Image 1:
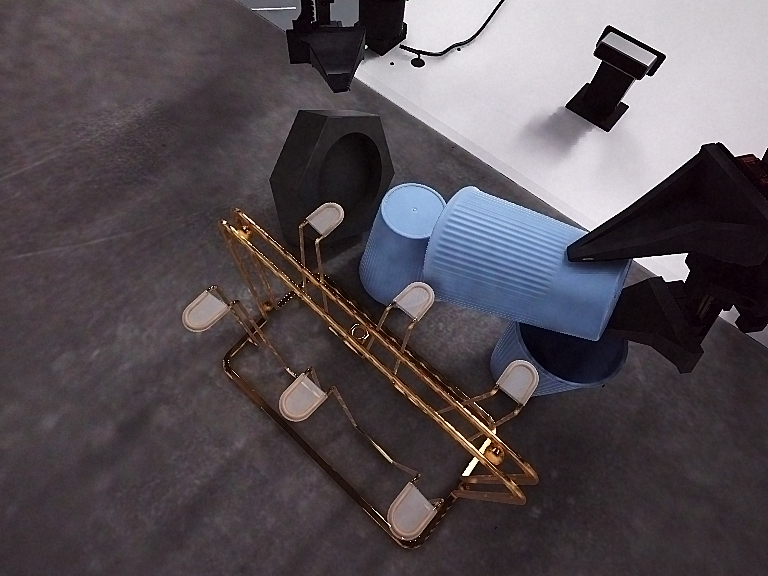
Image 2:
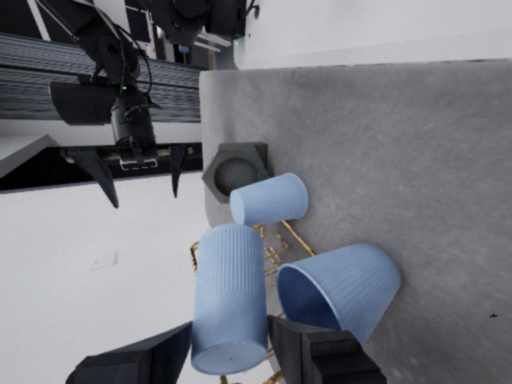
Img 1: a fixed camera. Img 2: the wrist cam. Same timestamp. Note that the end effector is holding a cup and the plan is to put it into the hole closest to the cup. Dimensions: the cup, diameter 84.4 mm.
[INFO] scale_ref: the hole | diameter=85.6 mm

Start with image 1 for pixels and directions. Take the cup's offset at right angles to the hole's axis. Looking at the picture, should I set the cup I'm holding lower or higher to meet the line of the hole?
higher
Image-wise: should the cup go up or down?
Up
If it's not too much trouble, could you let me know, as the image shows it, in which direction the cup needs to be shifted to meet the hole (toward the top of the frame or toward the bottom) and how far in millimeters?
Toward the top of the frame, 22.1 mm
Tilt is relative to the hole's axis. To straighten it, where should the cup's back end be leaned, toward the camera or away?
It should be leaned toward the camera.
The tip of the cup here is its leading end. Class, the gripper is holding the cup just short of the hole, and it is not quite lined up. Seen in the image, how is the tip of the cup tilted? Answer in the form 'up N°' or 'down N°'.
down 2°
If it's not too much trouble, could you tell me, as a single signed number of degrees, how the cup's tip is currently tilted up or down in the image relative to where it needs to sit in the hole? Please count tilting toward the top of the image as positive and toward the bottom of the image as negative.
-2°
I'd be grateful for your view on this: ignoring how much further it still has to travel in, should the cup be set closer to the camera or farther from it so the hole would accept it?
farther
